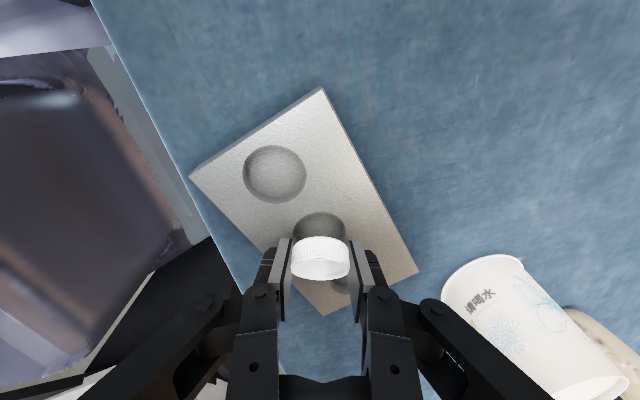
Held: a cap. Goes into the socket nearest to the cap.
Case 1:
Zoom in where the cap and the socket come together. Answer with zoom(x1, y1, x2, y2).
zoom(270, 210, 370, 310)
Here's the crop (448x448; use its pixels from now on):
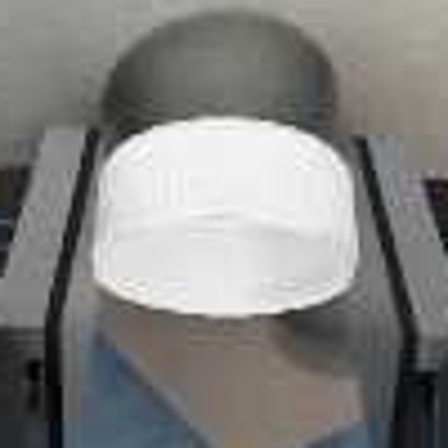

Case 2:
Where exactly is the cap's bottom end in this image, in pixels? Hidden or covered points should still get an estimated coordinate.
x=225, y=169

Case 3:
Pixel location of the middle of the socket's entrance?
x=220, y=111

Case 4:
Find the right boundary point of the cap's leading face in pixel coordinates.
x=347, y=167

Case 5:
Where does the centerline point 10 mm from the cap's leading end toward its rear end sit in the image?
x=224, y=245

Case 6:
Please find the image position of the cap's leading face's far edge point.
x=240, y=218

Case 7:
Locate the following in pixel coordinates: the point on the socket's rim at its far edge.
x=234, y=202

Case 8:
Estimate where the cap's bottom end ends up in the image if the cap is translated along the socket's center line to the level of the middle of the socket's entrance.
x=217, y=111

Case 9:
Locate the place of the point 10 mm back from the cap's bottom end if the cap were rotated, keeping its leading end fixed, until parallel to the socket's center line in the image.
x=233, y=224

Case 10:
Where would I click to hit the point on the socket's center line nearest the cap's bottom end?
x=229, y=169

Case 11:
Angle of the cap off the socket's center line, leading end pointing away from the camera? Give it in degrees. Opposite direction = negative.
-24

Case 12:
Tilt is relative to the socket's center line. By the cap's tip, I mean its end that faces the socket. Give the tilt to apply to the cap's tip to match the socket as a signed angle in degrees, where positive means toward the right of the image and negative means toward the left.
-8°

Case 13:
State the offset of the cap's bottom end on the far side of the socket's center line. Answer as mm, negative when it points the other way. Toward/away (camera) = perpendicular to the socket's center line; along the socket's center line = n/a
0

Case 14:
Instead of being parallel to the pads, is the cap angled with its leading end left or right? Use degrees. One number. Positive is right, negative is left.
0
